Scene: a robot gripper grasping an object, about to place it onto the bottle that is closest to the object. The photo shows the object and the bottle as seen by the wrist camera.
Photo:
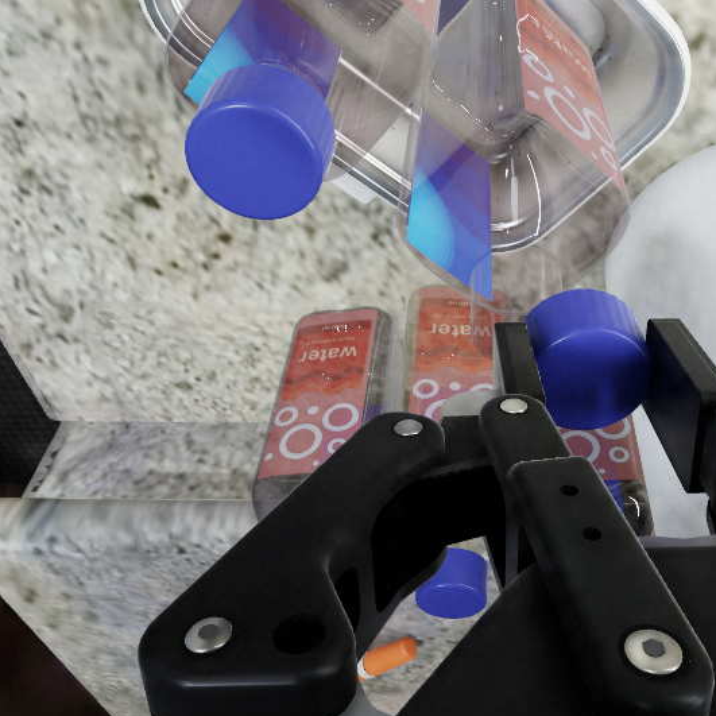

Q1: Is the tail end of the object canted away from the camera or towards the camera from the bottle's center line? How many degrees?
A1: towards, 10°
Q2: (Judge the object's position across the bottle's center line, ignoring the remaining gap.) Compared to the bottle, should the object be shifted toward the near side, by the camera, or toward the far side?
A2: Toward the far side, 4 mm.
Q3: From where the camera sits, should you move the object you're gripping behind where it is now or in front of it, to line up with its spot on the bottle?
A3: Behind
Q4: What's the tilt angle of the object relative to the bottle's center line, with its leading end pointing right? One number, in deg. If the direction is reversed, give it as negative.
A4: -4
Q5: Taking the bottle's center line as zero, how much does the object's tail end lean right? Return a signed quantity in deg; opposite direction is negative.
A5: 4
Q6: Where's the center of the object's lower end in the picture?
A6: (577, 342)
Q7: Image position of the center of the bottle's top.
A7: (518, 331)
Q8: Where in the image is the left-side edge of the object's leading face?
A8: (515, 350)
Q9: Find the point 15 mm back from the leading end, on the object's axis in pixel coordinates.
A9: (587, 379)
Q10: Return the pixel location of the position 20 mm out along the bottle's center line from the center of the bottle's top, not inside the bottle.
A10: (521, 388)
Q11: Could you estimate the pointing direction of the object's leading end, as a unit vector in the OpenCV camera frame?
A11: [-0.01, -0.54, 0.84]
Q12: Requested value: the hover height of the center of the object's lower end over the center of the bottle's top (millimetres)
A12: 10 mm
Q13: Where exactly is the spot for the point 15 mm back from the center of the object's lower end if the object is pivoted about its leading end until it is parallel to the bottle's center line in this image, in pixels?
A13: (583, 387)
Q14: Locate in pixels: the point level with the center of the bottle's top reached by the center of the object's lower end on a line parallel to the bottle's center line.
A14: (573, 315)
